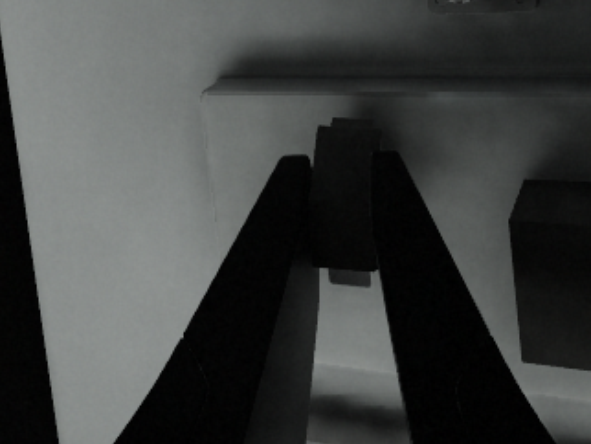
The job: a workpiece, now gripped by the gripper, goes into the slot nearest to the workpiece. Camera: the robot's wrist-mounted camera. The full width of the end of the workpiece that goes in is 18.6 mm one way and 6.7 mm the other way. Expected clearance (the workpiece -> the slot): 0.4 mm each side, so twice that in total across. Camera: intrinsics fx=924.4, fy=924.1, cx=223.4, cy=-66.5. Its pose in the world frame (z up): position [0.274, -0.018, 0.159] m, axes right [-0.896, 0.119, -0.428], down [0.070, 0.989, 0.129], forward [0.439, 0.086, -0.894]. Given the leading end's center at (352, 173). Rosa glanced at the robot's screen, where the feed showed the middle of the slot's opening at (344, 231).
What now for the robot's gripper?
Swing the workpiece's rear end 14° left and 3° down in the image, pivoting on its leading end. Turn it 6° counterclockwise, as seen from its rear end. Move the workpiece 2.2 mm left and 12.0 mm down in the image. Then push it straight in.

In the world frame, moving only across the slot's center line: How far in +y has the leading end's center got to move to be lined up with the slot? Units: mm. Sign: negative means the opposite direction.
11.6

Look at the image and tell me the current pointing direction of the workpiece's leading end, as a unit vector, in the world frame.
[0.25, 0.02, -0.97]

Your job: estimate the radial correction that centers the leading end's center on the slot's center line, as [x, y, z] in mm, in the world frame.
[3.7, 11.6, 0.0]

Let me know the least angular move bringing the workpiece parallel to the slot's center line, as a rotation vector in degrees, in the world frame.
[-1, 14, 0]

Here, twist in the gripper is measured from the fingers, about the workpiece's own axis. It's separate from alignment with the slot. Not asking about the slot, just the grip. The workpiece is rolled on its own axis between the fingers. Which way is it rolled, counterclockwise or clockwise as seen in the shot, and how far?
Clockwise, 6°

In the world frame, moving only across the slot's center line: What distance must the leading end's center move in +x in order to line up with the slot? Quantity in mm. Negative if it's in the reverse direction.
3.7
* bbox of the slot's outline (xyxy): [317, 175, 371, 287]
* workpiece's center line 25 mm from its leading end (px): (342, 234)
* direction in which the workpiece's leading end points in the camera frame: [0.19, -0.09, 0.98]
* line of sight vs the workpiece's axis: 20°
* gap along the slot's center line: 3.0 mm
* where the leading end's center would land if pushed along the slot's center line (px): (357, 166)
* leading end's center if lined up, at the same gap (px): (338, 238)
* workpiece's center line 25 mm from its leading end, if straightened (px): (299, 236)
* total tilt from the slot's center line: 14°
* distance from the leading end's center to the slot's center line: 12.2 mm
